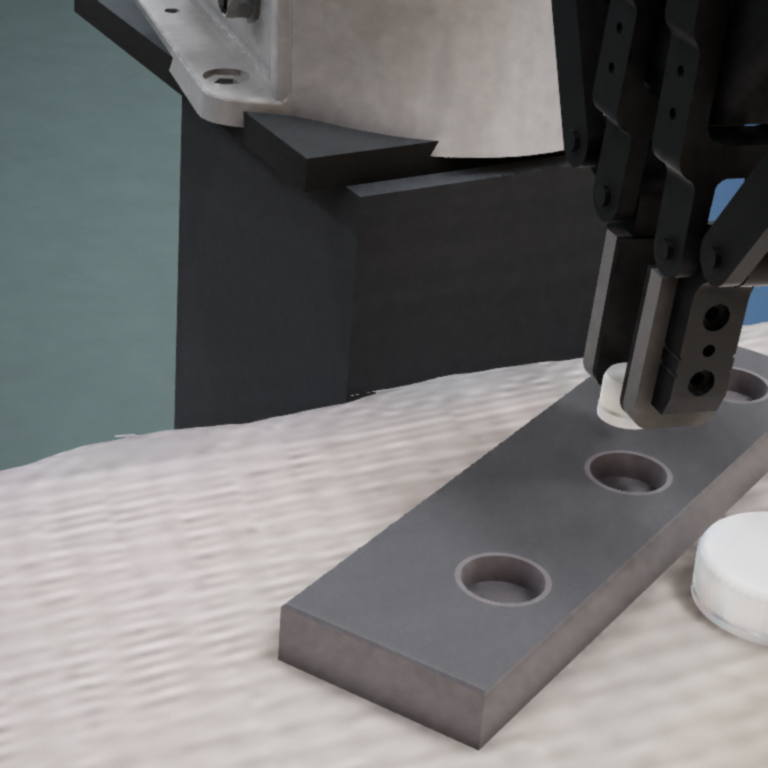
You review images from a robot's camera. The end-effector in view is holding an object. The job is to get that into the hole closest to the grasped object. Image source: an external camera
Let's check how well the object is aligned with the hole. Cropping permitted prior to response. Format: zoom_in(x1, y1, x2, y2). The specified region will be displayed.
zoom_in(540, 340, 720, 520)
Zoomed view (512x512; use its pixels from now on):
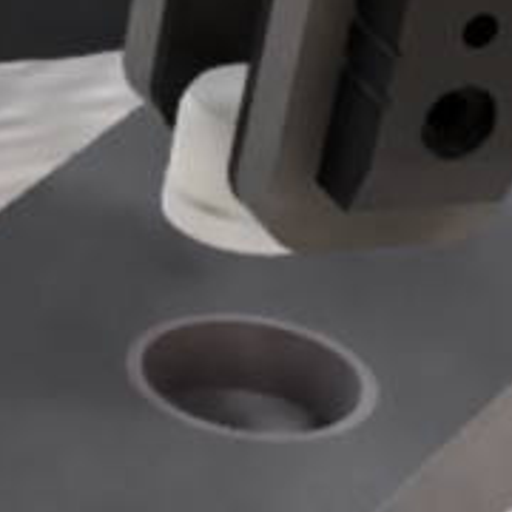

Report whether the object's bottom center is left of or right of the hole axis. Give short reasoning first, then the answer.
Bottom at [248, 212], hole at [251, 376]
Gap along the axis ≈ 15.9 mm
Pushed straight in, it lands at [223, 382]
Its miss has a component of 26.6 px left
Scale that way ≈ 12.29 px/mm
Offset = 26.6 / 12.29 = 2.2 mm
Final answer: Left

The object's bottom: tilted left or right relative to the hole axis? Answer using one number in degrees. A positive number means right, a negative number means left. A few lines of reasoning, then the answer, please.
Bottom at [248, 212]
10 mm back along its center line: [262, 102]
If it were straight, that would be at [263, 102]
The difference has a component of 1.1 px left
At about 12.63 px/mm, that's 1.1 / 12.63 = 0.1 mm
Its back end leans asin(0.1 / 10) = 1° that way, so its bottom points right
Final answer: 1

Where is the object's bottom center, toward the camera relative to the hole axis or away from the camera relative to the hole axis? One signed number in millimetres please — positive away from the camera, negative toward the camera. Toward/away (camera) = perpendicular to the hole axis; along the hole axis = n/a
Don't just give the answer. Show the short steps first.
Bottom at [248, 212], hole at [251, 376]
Gap along the axis ≈ 15.9 mm
Pushed straight in, it lands at [223, 382]
Its miss has a component of 10.5 px toward the camera
Scale that way ≈ 5.94 px/mm
Offset = 10.5 / 5.94 = 1.8 mm
Final answer: -1.8

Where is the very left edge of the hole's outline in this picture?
[140, 359]

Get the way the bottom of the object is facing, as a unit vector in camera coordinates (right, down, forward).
[-0.06, 0.89, 0.46]

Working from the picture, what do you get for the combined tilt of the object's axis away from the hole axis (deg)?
1 degree
